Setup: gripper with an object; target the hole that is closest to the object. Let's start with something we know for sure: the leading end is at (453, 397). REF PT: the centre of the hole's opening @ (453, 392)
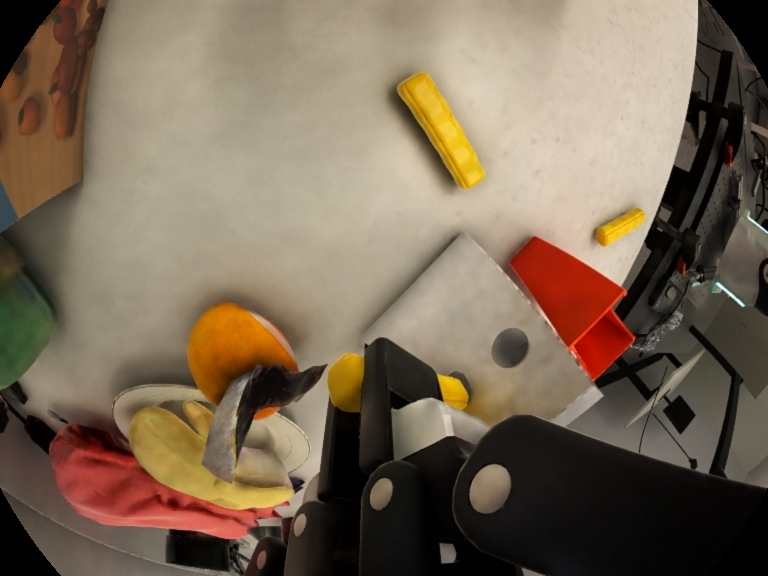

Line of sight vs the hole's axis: 37°
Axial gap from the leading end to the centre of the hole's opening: 1.1 mm
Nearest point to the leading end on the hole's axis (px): (451, 392)
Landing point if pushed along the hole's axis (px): (455, 397)
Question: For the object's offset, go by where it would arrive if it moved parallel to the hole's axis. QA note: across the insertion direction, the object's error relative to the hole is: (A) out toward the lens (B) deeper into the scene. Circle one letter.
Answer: A
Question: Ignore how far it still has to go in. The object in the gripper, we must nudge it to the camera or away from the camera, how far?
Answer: Away from the camera, 1.6 mm.
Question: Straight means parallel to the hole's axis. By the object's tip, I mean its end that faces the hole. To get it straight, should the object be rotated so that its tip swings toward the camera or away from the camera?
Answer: Toward the camera
